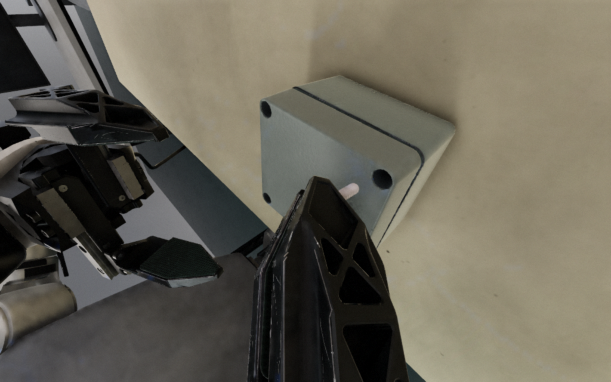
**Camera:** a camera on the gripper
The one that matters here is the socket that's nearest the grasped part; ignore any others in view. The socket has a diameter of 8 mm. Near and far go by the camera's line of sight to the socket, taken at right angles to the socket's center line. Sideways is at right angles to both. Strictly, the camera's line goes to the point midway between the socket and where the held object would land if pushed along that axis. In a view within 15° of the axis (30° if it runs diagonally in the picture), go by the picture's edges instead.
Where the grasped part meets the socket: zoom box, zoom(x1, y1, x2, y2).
zoom(310, 130, 410, 230)
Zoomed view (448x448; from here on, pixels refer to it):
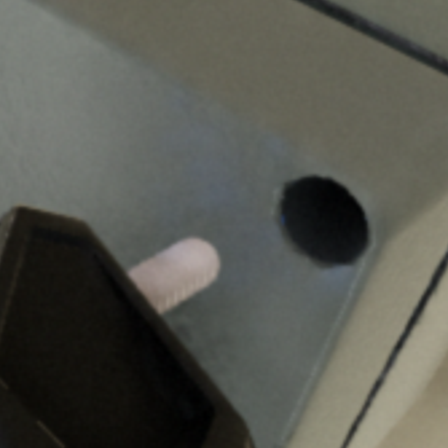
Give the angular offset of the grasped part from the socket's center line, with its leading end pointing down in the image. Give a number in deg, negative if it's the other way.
+4.7
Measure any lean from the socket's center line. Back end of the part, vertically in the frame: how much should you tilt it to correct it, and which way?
4.7°, down
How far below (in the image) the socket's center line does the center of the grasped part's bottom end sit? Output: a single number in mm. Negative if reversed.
-4
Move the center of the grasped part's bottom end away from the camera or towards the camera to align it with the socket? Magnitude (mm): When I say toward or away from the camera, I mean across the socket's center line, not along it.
Towards, 4 mm
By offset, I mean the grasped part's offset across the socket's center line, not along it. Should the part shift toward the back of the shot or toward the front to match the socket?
Toward the front
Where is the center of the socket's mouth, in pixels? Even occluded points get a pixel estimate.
(320, 223)
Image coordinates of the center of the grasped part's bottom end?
(203, 257)
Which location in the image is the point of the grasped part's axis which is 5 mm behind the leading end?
(163, 281)
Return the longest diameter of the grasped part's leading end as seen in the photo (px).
53 px
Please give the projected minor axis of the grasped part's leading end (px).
36 px
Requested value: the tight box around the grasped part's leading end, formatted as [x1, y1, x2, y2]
[182, 233, 224, 281]
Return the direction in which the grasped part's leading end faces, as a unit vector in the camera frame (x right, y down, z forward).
[0.74, -0.38, 0.55]
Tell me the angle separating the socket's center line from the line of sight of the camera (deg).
40.4°
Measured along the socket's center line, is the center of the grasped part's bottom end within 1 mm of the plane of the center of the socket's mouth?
No
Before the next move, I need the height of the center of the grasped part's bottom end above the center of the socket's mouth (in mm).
9 mm
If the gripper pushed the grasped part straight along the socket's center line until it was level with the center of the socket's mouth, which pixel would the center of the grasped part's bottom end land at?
(265, 211)
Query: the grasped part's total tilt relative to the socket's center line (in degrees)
4.7°
